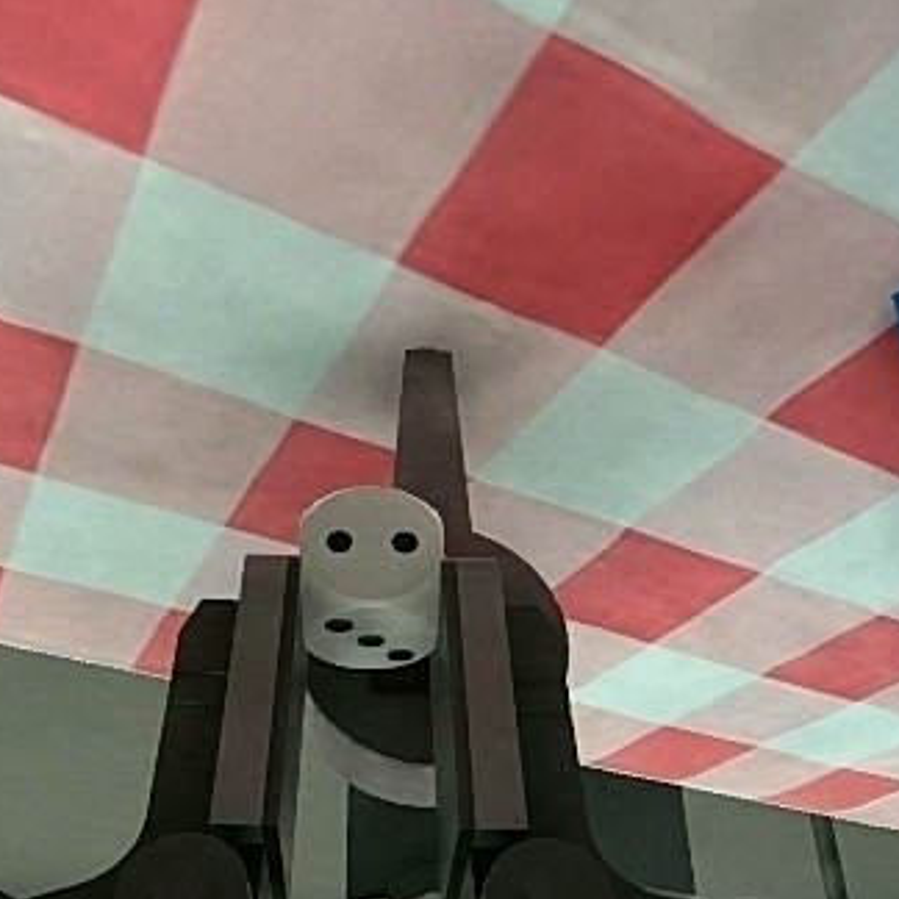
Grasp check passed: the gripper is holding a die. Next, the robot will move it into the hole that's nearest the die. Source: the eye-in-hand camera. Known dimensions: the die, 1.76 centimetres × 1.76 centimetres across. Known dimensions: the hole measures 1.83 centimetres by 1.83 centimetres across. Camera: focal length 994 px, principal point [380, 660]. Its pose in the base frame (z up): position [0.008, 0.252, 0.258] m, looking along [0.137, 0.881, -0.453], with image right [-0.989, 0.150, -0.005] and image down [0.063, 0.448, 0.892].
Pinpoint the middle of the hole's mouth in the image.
[432, 637]
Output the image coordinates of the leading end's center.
[369, 613]
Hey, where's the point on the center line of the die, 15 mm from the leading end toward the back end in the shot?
[371, 553]
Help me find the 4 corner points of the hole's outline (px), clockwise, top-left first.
[370, 582], [491, 585], [496, 695], [368, 692]
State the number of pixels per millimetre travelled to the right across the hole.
6.8
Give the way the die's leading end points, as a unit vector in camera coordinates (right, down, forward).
[-0.03, 0.45, 0.89]
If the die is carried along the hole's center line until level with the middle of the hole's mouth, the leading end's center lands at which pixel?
[367, 649]
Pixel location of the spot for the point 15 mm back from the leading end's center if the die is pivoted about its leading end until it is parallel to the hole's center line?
[371, 553]
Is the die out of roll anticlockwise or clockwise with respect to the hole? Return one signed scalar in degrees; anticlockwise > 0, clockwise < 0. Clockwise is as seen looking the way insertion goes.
1
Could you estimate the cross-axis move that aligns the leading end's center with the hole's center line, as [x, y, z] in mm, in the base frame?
[-9.3, 1.7, -2.2]
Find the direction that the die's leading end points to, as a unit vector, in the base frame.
[0.18, 0.98, 0.00]
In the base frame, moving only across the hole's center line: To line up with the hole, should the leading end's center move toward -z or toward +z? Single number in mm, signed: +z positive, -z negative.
-2.2
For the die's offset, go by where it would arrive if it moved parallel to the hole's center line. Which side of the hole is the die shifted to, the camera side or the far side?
The camera side, 3.1 mm.
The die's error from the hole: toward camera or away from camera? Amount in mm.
Toward camera, 3.1 mm.
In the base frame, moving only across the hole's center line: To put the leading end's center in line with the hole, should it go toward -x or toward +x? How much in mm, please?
-x, 9.3 mm
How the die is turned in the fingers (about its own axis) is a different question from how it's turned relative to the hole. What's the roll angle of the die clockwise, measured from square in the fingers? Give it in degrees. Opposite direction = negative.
-1
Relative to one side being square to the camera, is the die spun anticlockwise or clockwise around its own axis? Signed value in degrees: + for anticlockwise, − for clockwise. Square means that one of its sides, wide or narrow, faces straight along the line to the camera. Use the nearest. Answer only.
2
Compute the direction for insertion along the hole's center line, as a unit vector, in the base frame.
[0.18, 0.98, 0.00]
